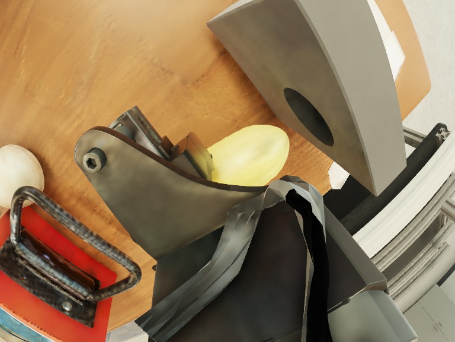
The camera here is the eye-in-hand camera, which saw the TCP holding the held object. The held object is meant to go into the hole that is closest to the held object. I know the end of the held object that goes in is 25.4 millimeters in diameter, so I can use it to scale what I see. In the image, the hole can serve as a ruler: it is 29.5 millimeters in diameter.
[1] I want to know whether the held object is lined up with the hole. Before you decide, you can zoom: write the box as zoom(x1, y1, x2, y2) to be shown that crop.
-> zoom(180, 50, 360, 230)
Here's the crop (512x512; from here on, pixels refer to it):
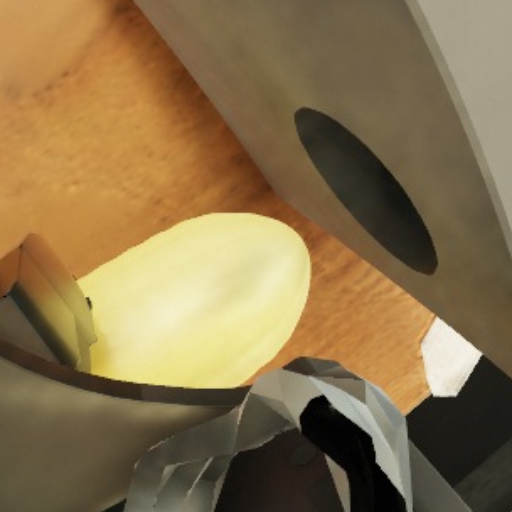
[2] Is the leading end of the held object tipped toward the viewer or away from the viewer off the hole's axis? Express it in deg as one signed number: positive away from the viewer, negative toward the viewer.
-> -2.8
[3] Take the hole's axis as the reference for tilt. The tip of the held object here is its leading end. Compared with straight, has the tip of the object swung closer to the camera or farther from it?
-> closer
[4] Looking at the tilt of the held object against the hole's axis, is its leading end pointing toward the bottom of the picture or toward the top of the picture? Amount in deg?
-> down, 6.2°
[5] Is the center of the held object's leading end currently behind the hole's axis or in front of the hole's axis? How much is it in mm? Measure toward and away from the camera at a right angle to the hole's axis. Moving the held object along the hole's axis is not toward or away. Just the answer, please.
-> behind, 14.9 mm
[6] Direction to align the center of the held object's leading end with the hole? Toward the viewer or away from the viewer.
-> toward
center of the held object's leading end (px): [302, 239]
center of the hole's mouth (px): [364, 192]
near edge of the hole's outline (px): [390, 171]
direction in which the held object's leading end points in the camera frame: [0.81, -0.55, -0.20]
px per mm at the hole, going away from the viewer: 1.9
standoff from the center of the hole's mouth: 9.1 mm
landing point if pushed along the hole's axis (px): [343, 204]
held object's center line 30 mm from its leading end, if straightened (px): [161, 358]
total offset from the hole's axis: 14.9 mm
